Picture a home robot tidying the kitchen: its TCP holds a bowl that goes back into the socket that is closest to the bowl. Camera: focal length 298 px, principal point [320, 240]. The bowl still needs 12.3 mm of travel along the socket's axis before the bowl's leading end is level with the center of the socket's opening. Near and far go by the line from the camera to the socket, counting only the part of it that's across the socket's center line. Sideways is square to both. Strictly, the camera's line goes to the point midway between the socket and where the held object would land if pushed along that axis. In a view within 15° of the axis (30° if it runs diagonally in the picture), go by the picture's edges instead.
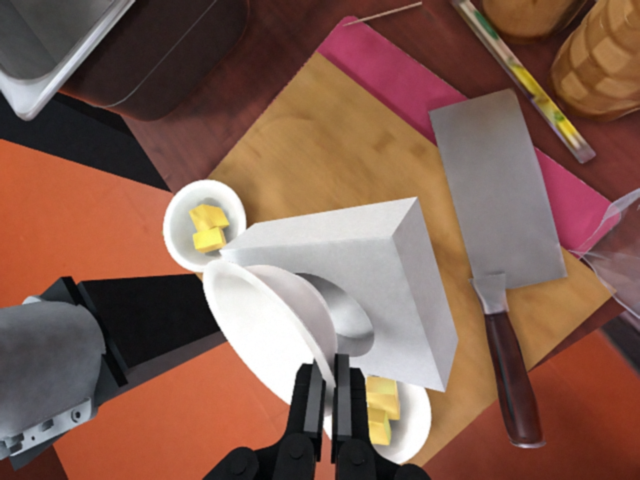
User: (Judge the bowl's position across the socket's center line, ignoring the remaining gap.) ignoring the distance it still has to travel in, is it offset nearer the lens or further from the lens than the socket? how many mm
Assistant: nearer the lens, 19.3 mm

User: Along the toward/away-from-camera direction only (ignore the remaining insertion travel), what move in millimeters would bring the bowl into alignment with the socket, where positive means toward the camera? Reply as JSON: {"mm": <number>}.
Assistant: {"mm": -19.3}

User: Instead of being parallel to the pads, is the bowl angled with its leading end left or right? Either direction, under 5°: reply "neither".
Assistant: Right

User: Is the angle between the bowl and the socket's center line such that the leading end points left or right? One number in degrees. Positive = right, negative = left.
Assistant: 8

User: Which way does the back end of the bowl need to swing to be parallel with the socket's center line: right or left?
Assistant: Right

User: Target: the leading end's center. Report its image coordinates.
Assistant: [304, 303]

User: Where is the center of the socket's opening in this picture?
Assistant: [322, 317]

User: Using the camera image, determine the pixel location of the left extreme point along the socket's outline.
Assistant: [279, 283]

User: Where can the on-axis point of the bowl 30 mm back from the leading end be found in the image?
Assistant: [265, 337]

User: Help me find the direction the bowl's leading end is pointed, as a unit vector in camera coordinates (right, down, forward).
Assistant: [0.63, -0.46, 0.62]

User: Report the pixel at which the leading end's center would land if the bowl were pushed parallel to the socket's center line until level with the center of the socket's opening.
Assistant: [315, 289]

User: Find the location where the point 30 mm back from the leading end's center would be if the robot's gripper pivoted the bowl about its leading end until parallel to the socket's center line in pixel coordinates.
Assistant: [272, 342]
